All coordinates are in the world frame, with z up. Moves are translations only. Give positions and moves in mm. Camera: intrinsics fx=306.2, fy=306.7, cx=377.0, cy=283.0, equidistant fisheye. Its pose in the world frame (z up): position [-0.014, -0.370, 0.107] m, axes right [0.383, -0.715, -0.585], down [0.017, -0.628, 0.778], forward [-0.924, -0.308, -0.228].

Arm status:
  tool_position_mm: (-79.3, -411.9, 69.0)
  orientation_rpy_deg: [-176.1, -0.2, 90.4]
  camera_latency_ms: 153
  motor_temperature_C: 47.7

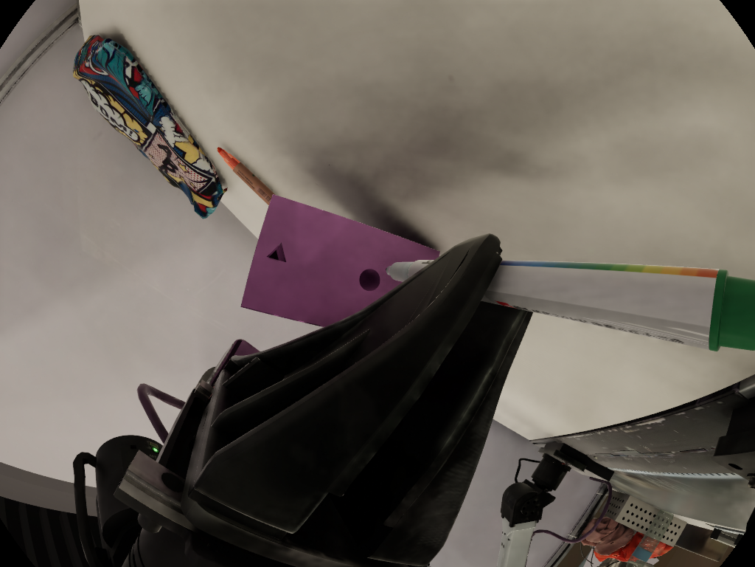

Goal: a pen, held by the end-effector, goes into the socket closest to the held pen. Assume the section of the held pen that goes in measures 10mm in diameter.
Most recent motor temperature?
47.7 C
